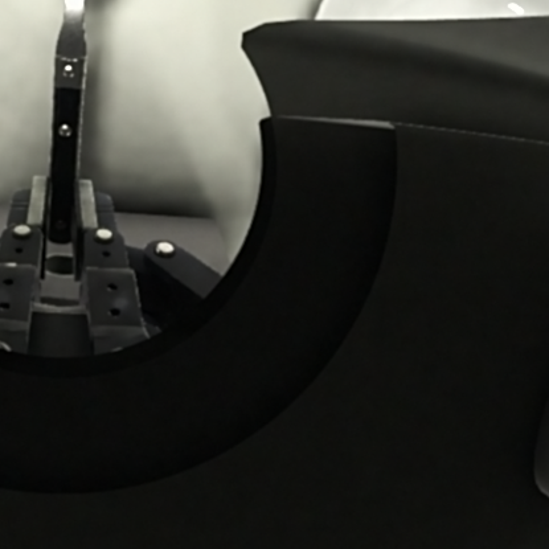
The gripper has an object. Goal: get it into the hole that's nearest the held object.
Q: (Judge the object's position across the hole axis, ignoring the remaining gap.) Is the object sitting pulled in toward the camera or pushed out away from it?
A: Pushed out away from the camera, 2 mm.
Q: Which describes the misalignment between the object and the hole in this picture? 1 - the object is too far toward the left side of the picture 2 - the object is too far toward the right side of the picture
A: 1
